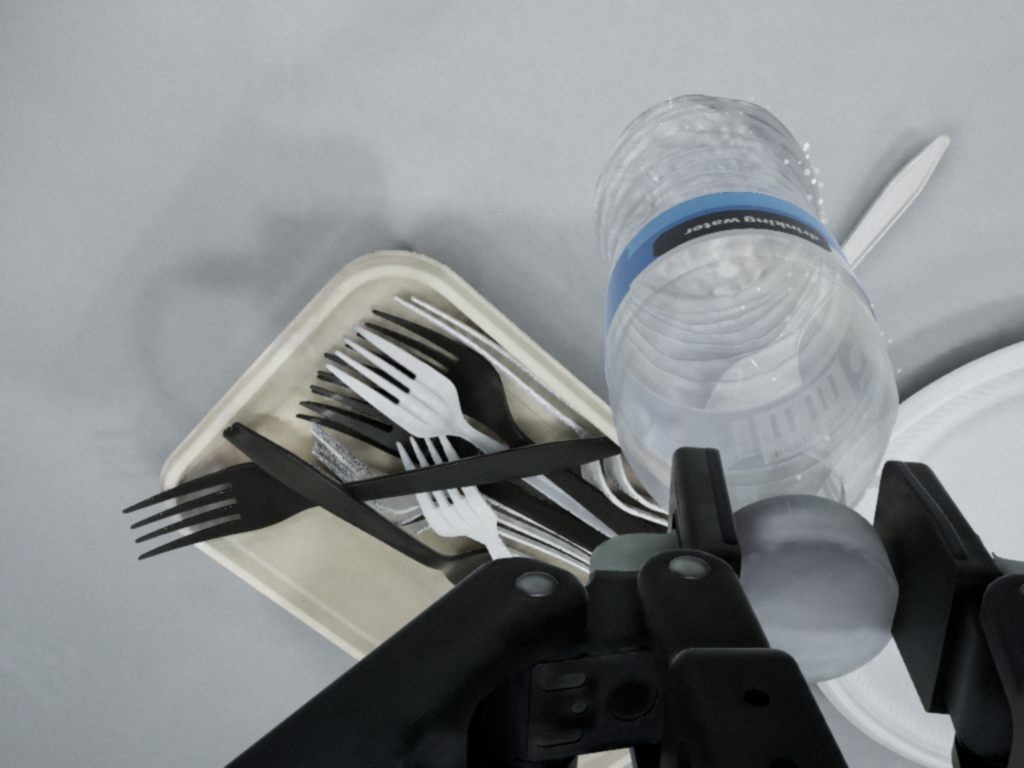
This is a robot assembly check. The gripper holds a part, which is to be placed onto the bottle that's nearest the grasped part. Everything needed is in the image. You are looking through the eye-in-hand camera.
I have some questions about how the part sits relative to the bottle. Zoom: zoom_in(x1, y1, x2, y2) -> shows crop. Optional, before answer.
zoom_in(610, 340, 920, 650)
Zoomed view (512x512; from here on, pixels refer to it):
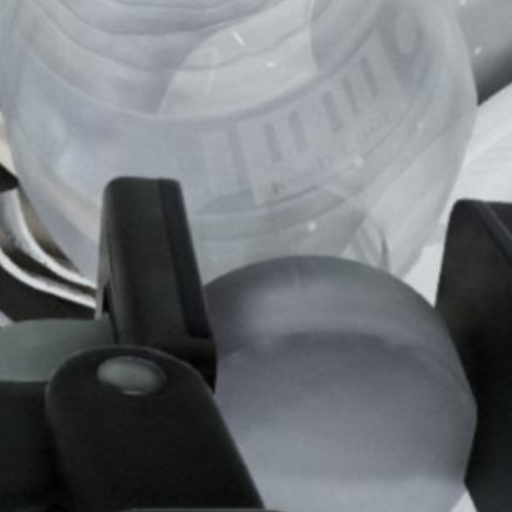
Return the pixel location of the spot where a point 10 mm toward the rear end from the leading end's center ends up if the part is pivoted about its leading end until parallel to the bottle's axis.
x=313, y=442
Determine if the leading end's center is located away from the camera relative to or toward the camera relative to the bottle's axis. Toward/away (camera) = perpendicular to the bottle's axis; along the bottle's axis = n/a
toward
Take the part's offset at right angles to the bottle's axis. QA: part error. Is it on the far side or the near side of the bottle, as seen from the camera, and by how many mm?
Near side, 5 mm
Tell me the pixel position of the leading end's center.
x=297, y=372
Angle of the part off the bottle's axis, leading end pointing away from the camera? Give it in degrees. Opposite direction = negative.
-0.4
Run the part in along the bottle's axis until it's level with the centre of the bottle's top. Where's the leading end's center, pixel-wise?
x=276, y=287
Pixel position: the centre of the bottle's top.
x=285, y=325
